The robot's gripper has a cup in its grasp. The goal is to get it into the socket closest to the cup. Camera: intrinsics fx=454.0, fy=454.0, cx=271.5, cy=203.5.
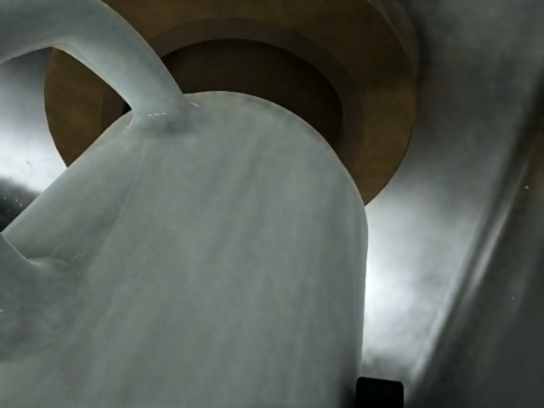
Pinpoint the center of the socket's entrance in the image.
(235, 143)
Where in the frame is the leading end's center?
(238, 192)
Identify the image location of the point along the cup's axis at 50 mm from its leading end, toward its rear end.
(173, 339)
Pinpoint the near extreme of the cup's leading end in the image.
(244, 90)
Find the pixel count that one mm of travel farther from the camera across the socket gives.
2.3
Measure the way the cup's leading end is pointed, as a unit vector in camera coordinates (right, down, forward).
[0.22, -0.63, 0.74]
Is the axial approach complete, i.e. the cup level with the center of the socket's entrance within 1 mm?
No
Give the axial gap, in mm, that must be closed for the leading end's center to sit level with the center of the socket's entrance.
28 mm
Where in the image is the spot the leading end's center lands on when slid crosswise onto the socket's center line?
(234, 204)
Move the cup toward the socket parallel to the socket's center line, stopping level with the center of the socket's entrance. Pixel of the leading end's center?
(239, 131)
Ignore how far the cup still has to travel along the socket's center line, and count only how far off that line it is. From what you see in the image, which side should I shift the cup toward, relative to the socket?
The left
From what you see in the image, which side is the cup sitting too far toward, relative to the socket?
The right
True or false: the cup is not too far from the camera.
True
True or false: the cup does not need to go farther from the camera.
False
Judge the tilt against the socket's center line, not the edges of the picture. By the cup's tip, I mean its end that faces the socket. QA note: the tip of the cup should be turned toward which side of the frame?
Left
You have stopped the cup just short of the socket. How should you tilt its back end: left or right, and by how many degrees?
Right, 15.3°
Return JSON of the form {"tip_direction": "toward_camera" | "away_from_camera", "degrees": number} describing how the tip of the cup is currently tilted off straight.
{"tip_direction": "away_from_camera", "degrees": 5.8}
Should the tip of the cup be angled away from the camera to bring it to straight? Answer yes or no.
no
